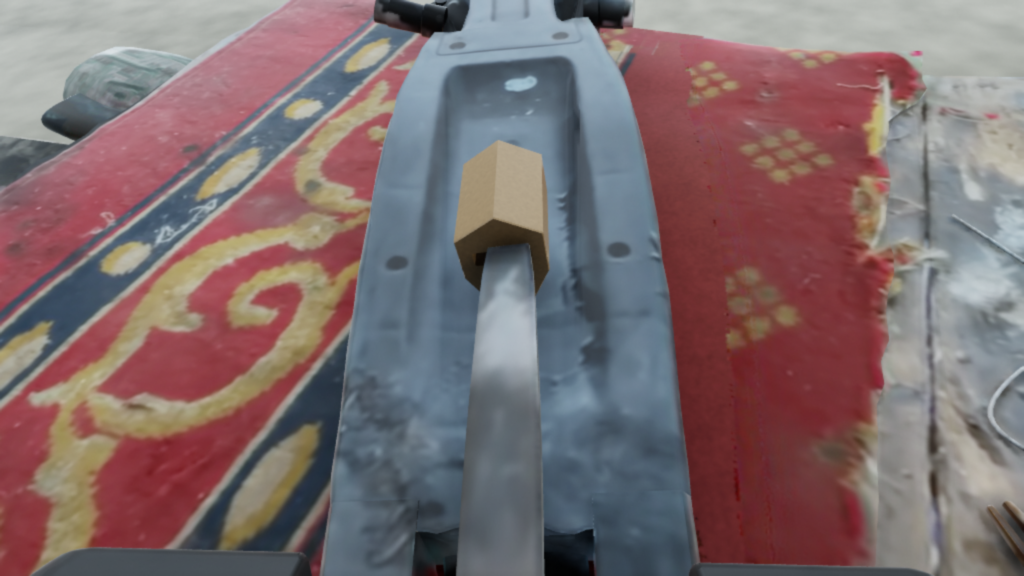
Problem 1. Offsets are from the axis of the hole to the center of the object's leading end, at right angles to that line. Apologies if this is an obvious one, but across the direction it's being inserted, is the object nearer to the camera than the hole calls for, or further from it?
nearer

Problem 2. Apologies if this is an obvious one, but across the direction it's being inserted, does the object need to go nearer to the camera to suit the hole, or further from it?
further

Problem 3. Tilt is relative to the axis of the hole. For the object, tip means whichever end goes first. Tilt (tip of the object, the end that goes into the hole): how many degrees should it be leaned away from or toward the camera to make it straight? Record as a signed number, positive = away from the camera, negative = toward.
5°

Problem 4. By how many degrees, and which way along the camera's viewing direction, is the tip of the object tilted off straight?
5° toward the camera

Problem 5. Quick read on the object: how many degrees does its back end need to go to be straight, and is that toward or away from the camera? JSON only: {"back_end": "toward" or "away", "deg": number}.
{"back_end": "toward", "deg": 5}

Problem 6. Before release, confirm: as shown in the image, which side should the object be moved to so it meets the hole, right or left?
Left

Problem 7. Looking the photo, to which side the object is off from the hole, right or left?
Right

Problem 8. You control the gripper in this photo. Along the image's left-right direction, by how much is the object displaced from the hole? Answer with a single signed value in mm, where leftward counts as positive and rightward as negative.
-2.1 mm
